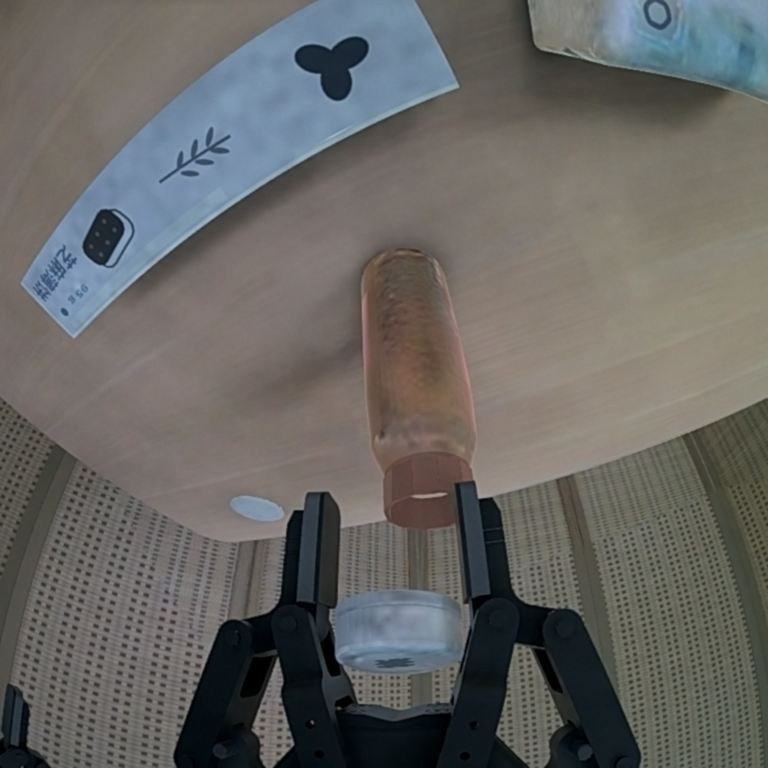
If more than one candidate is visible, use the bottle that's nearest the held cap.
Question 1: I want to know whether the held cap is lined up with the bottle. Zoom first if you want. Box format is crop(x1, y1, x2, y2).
crop(200, 450, 500, 750)
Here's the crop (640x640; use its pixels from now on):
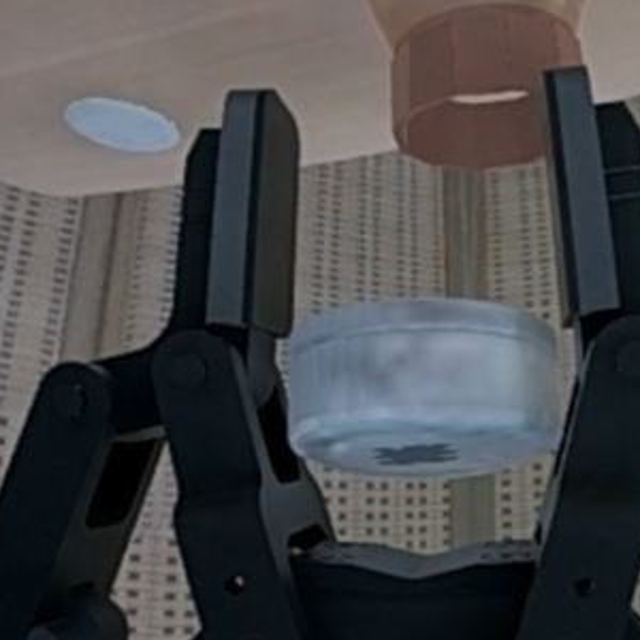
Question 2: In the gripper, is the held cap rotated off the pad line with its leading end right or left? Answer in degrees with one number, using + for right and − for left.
-1
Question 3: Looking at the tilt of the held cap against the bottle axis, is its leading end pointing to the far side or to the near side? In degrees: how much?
11° to the far side
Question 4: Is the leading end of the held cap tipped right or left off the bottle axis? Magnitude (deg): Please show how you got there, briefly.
Leading end at (421, 349)
10 mm back along its center line: (422, 408)
If it were straight, that would be at (422, 411)
The difference has a component of 0.8 px right
At about 6.8 px/mm, that's 0.8 / 6.8 = 0.1 mm
Its tail end leans asin(0.1 / 10) = 1° that way, so its leading end points left
Answer: 1° left
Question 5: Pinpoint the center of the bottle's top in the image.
(492, 134)
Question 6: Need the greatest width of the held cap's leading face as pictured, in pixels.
269
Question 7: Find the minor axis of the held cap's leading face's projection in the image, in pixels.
92
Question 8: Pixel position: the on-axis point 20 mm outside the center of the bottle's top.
(499, 242)
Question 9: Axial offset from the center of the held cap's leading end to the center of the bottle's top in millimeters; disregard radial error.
38.1 mm
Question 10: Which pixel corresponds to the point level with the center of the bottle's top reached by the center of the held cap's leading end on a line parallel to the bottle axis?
(419, 131)
